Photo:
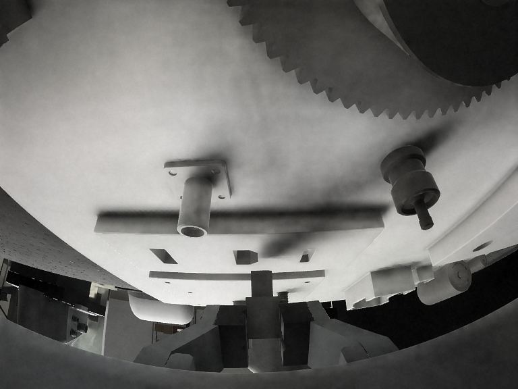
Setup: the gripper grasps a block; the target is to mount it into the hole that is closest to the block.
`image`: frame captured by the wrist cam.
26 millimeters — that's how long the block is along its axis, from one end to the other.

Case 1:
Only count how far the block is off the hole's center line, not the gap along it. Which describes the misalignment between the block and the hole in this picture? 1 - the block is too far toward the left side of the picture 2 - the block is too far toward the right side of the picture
2
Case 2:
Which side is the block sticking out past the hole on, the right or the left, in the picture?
right
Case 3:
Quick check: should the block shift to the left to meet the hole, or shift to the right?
It should shift to the left.
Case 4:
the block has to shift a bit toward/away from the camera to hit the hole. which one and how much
away, 3.2 mm
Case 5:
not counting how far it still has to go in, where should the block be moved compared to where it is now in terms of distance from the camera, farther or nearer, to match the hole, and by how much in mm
farther, 3.2 mm
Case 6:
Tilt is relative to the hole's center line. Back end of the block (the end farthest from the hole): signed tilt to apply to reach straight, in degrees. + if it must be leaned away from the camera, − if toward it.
-9.5°
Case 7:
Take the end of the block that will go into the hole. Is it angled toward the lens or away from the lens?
Toward the lens
